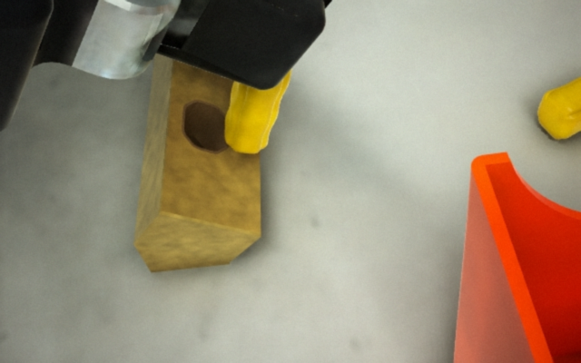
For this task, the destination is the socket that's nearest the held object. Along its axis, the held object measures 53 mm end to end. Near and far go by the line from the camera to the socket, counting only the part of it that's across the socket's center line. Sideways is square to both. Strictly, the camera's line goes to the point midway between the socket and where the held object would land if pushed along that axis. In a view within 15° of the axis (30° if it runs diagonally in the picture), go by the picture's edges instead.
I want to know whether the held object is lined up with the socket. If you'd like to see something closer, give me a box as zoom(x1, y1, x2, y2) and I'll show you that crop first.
zoom(140, 70, 320, 250)
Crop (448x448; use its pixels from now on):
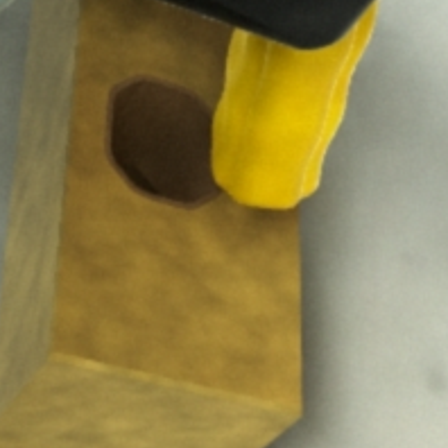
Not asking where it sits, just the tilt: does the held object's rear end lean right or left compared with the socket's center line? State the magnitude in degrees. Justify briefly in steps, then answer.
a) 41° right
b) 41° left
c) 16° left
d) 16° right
Leading end at (260, 166)
10 mm back along its center line: (278, 103)
If it were straight, that would be at (309, 111)
The difference has a component of 28.8 px left
At about 10.56 px/mm, that's 28.8 / 10.56 = 2.7 mm
Its rear end leans asin(2.7 / 10) = 16° that way, so its leading end points right
Final answer: c
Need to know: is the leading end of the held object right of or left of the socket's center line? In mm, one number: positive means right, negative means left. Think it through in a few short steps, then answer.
Leading end at (260, 166), socket at (166, 140)
Gap along the axis ≈ 3.1 mm
Pushed straight in, it lands at (246, 181)
Its miss has a component of 88.3 px right
Scale that way ≈ 9.99 px/mm
Offset = 88.3 / 9.99 = 8.8 mm
Final answer: 8.8
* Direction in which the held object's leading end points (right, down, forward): [-0.23, 0.53, 0.82]
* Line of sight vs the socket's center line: 42°
